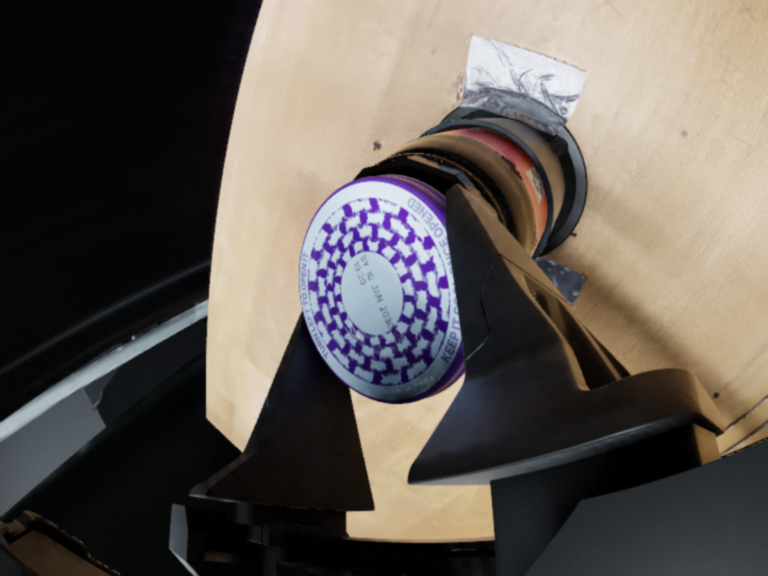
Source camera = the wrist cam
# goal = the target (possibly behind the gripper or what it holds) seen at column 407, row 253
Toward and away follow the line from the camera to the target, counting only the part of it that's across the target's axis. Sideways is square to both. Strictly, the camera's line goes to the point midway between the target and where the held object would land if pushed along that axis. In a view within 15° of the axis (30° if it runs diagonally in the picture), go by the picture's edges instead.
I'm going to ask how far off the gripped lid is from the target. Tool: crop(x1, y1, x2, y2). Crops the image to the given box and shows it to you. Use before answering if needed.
crop(210, 110, 580, 480)
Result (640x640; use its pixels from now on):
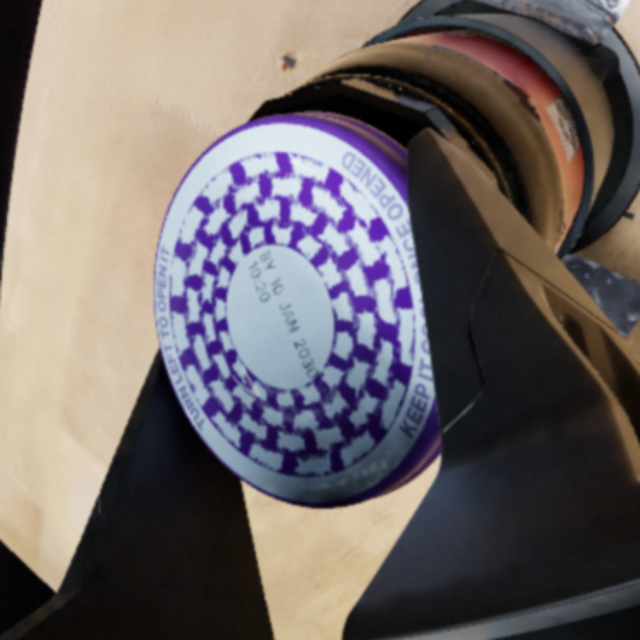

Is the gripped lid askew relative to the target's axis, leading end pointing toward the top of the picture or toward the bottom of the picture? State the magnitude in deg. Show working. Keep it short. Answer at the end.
Leading end at (303,312)
10 mm back along its center line: (262,320)
If it were straight, that would be at (272,338)
The difference has a component of 20.0 px toward the top of the picture
At about 6.28 px/mm, that's 20.0 / 6.28 = 3.2 mm
Its rear end leans asin(3.2 / 10) = 19° that way, so its leading end points toward the bottom of the picture
Answer: 19° down

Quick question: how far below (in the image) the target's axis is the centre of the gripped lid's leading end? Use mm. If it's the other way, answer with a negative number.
4.5

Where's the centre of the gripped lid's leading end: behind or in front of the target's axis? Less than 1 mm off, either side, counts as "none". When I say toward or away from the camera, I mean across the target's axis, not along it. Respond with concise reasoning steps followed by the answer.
Leading end at (303,312), target at (341,248)
Gap along the axis ≈ 14.5 mm
Pushed straight on, it lands at (340,280)
Its miss has a component of 21.0 px away from the viewer
Scale that way ≈ 4.45 px/mm
Offset = 21.0 / 4.45 = 4.7 mm
Answer: Behind
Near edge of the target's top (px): (462,148)
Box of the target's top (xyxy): [210, 84, 502, 389]
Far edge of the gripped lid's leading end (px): (200,391)
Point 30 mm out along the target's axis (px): (252,316)
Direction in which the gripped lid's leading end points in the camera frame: [0.65, -0.13, 0.75]
